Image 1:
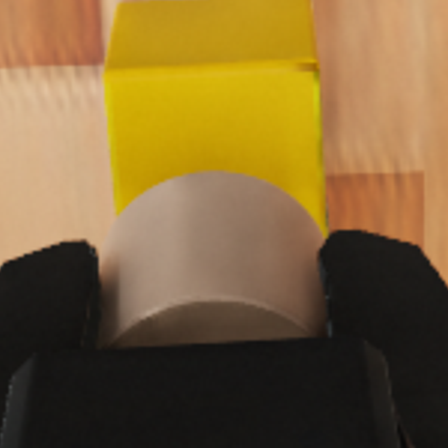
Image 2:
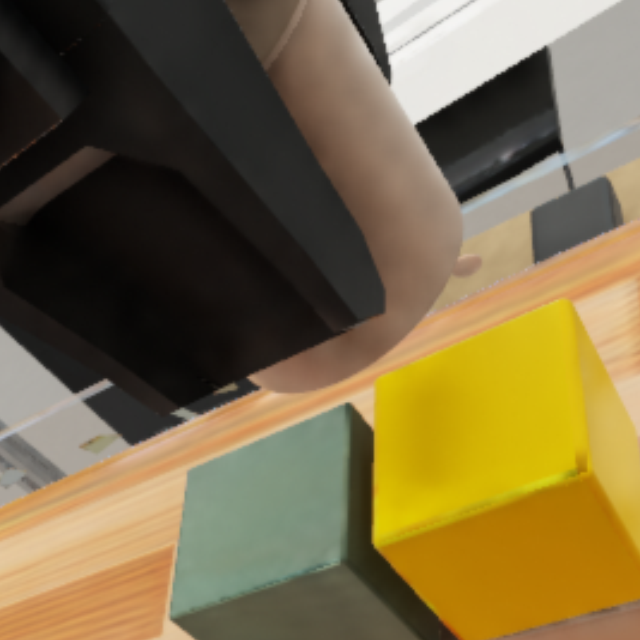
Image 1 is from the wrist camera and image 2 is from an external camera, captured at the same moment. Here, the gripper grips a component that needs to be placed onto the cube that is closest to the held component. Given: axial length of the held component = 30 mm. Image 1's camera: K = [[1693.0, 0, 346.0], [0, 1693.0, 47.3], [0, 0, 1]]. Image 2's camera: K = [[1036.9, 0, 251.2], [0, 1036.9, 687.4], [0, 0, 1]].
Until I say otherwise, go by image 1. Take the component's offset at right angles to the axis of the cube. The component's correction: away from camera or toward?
Toward the camera.
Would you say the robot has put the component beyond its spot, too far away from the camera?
Yes
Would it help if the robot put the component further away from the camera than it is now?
No
